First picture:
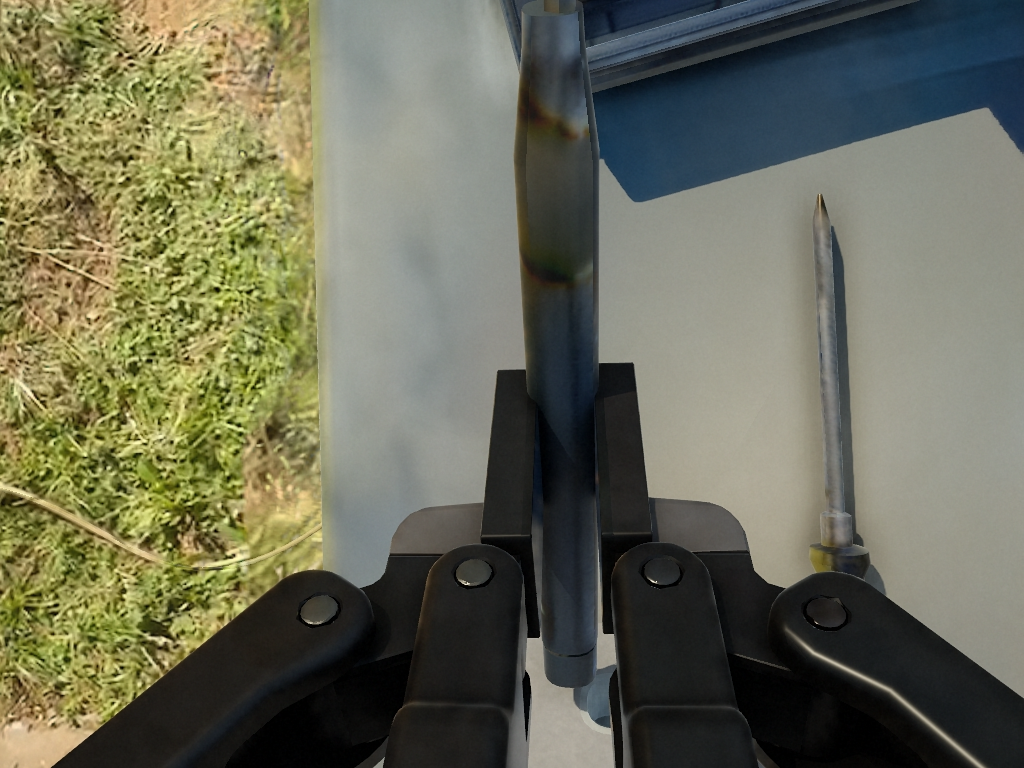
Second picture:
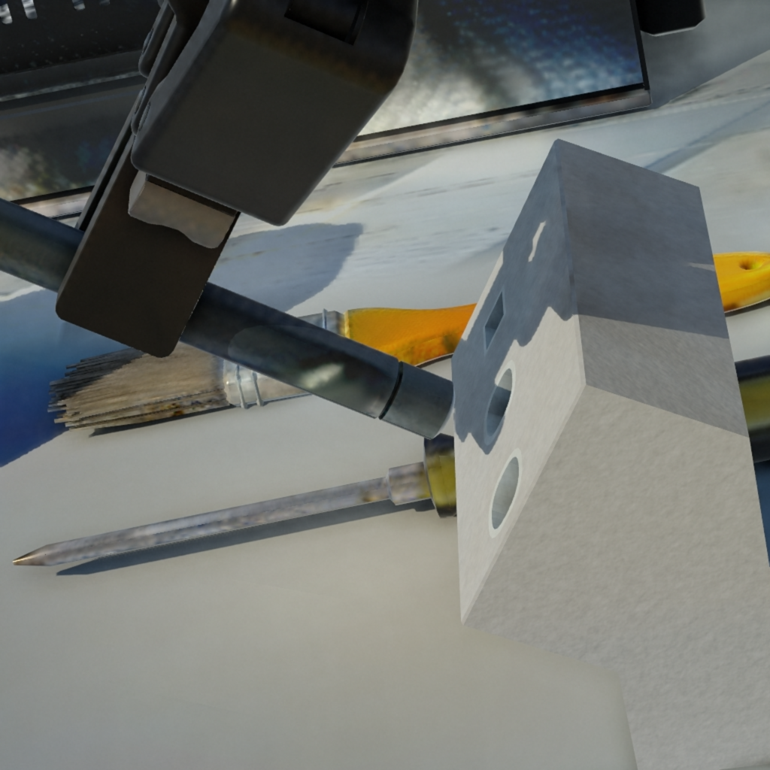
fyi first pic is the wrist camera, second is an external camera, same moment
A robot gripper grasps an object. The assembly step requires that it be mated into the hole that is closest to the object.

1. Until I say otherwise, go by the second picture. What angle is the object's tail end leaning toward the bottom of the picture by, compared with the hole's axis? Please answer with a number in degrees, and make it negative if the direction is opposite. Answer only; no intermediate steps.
-4
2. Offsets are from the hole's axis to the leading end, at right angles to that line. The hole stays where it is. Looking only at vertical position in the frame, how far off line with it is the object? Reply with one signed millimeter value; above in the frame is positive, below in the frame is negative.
-5 mm
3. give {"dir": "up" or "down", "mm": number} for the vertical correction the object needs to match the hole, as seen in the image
{"dir": "up", "mm": 5}
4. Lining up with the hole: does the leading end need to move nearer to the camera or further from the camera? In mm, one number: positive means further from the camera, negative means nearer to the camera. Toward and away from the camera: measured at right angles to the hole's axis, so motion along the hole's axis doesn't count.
8
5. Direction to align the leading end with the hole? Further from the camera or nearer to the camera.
Further
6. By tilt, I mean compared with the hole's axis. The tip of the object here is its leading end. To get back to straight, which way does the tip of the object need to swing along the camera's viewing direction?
Toward the camera
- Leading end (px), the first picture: [570, 668]
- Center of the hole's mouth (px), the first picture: [616, 703]
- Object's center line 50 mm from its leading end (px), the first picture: [566, 493]
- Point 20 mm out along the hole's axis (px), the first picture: [617, 638]
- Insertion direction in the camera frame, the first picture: [0.06, 0.83, 0.55]
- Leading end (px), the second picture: [445, 412]
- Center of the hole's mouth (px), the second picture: [499, 402]
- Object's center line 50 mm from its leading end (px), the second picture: [193, 311]
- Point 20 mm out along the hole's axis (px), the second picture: [399, 370]
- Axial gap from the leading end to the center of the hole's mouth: 11 mm
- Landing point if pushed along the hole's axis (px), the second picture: [501, 430]
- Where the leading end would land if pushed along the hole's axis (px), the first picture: [571, 702]
